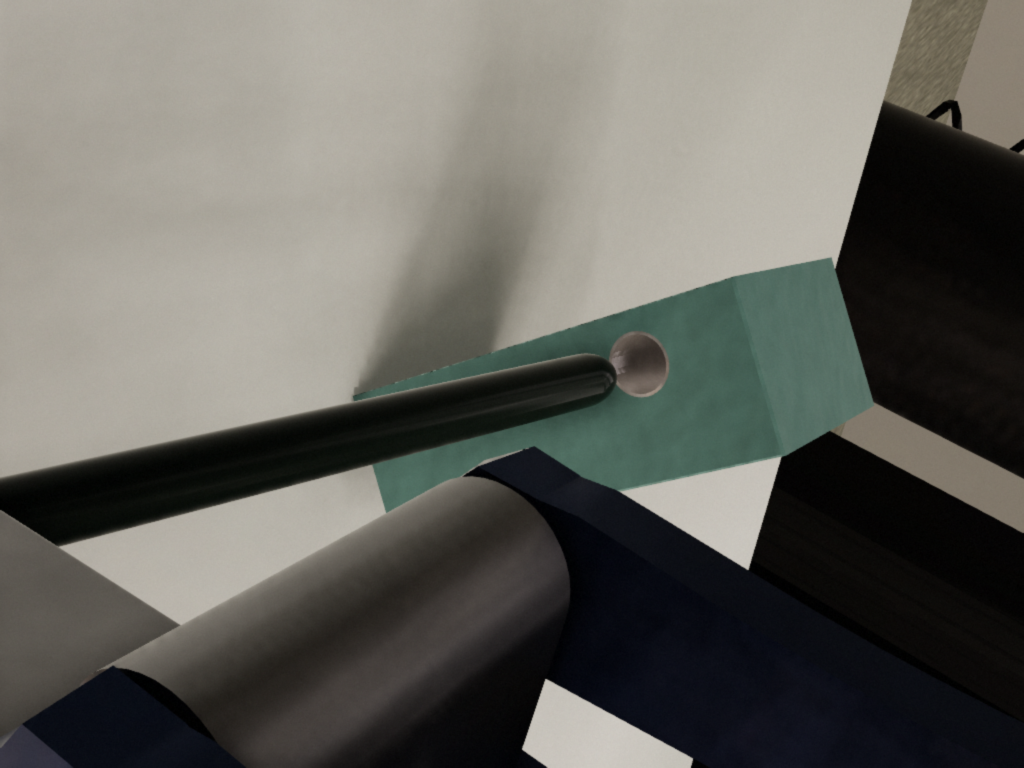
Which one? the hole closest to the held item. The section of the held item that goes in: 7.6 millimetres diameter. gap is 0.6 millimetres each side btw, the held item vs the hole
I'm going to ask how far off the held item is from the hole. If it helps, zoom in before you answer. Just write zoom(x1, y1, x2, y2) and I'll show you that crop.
zoom(480, 230, 730, 480)
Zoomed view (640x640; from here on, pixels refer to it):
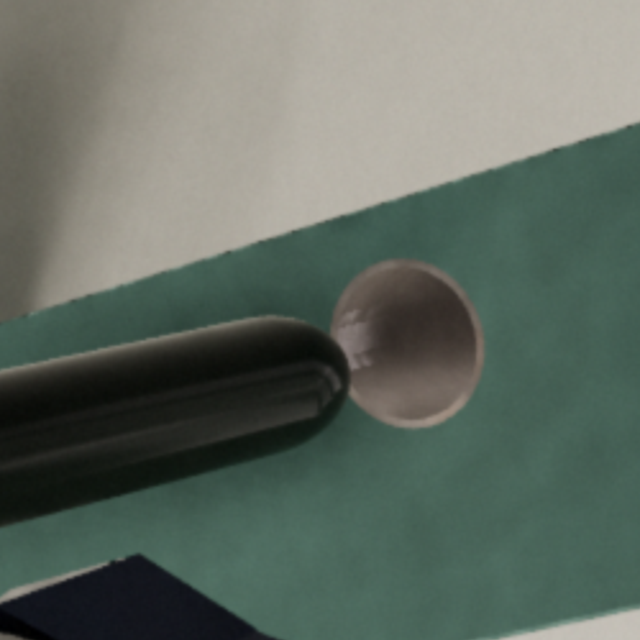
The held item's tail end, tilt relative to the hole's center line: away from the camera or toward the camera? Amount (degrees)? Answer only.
away, 8°
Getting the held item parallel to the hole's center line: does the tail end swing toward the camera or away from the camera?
toward
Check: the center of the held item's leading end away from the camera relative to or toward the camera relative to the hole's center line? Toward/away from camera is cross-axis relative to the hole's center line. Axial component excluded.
away
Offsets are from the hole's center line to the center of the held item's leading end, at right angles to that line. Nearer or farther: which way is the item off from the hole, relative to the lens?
Farther
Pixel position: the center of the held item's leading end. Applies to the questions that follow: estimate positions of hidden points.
[331, 370]
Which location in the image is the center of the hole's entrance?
[406, 343]
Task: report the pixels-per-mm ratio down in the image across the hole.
17.5
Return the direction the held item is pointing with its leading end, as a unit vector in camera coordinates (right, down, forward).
[0.65, -0.15, 0.74]
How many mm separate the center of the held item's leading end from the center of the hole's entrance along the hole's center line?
5 mm
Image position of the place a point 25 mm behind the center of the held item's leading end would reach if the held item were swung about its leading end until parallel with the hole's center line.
[94, 441]
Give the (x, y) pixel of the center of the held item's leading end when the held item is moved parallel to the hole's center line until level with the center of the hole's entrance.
[375, 356]
